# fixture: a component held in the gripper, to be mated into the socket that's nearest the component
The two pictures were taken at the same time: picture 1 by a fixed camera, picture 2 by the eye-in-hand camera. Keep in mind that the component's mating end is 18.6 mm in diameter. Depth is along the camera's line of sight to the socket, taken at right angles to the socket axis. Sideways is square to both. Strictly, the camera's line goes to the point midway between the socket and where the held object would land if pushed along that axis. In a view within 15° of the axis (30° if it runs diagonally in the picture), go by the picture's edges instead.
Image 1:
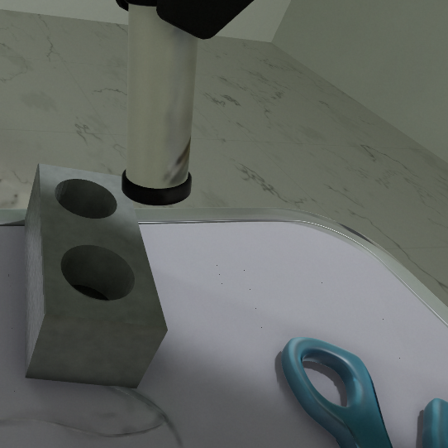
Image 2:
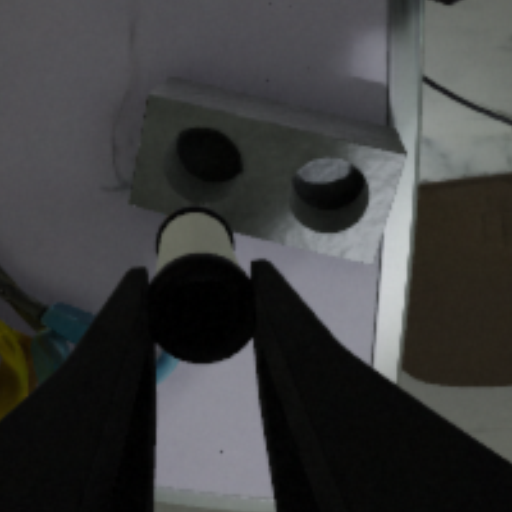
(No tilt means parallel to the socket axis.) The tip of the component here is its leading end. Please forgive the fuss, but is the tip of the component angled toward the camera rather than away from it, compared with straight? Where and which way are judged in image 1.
Yes
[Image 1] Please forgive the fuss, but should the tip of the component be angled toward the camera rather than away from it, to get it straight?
No
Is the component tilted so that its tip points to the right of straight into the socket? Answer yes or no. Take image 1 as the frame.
yes
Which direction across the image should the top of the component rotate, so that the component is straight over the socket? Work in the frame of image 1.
Right
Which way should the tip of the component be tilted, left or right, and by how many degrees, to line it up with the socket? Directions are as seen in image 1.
Left, 16.6 degrees
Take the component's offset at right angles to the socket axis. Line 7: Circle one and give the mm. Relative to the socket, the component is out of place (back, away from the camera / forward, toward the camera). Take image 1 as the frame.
Back, away from the camera, 8.6 mm
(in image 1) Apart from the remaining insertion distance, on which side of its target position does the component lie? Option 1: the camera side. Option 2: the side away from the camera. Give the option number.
2
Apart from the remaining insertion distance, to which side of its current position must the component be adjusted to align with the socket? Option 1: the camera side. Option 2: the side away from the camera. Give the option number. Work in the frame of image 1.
1
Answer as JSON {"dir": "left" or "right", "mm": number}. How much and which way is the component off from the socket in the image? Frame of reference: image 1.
{"dir": "right", "mm": 6.8}
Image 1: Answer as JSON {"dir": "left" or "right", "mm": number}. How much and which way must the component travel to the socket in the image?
{"dir": "left", "mm": 6.8}
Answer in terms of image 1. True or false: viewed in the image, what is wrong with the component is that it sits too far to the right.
True
